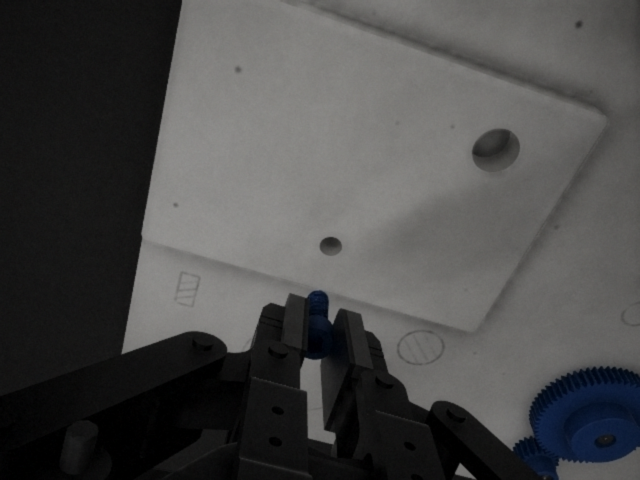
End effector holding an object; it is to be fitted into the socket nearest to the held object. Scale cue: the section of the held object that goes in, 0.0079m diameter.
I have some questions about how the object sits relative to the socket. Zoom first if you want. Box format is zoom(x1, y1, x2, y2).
zoom(220, 200, 410, 390)
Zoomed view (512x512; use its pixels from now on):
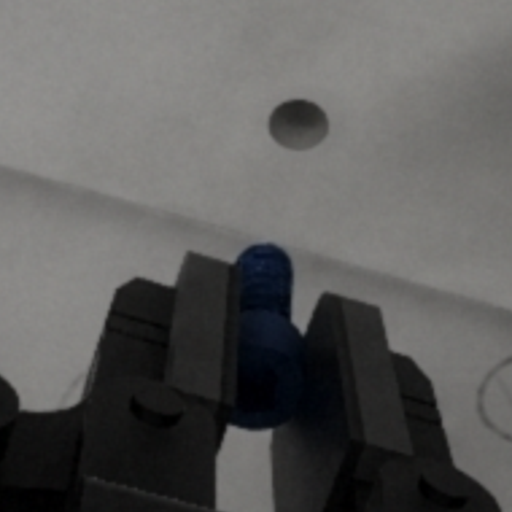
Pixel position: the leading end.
(264, 268)
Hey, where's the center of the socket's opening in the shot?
(298, 125)
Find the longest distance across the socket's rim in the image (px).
59 px
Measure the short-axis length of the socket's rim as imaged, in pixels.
50 px
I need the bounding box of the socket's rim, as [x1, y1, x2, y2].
[268, 100, 328, 150]
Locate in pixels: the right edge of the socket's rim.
(328, 127)
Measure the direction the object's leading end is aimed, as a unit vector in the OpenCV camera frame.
[0.04, -0.41, 0.91]
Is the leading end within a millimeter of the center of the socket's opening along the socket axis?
no
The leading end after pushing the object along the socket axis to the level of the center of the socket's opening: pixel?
(272, 142)
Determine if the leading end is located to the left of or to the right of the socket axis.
left
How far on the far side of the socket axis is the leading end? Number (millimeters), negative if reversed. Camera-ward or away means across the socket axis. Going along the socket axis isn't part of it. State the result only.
3.3
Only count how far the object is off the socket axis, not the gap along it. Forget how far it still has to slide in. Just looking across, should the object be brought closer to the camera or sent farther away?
closer
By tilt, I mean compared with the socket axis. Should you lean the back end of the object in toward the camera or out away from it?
away
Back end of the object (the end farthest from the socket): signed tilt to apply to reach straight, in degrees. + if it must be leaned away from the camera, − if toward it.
8°
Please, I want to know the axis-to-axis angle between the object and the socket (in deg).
8 deg
